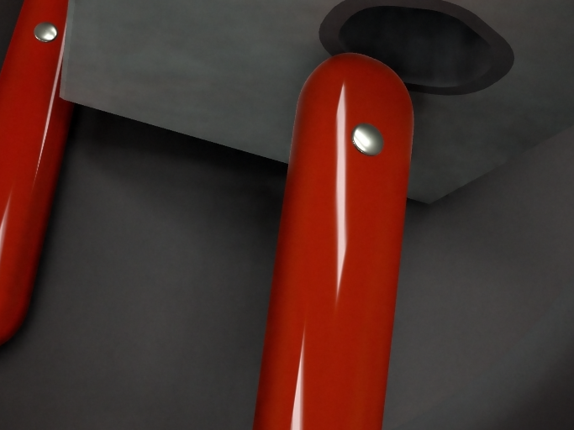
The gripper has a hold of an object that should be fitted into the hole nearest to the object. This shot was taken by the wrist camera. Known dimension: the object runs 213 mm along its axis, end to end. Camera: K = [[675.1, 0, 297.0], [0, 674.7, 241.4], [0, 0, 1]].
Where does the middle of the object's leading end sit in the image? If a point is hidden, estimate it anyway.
[362, 62]

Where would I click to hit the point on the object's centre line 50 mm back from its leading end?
[322, 389]

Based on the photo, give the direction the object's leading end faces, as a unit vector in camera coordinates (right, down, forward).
[0.13, -0.91, 0.38]

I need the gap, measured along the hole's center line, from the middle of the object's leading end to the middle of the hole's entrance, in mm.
1 mm

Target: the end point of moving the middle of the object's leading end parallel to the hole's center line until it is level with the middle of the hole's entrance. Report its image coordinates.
[362, 59]

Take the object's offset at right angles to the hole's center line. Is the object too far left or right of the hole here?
left

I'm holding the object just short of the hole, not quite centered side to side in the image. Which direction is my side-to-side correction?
Rightward.

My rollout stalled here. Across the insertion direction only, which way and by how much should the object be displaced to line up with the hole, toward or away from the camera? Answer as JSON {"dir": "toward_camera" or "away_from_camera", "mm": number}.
{"dir": "toward_camera", "mm": 3}

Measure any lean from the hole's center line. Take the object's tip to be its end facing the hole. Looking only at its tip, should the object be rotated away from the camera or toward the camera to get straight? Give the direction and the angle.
Toward the camera, 5°

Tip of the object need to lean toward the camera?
Yes

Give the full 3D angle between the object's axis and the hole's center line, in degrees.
5 deg
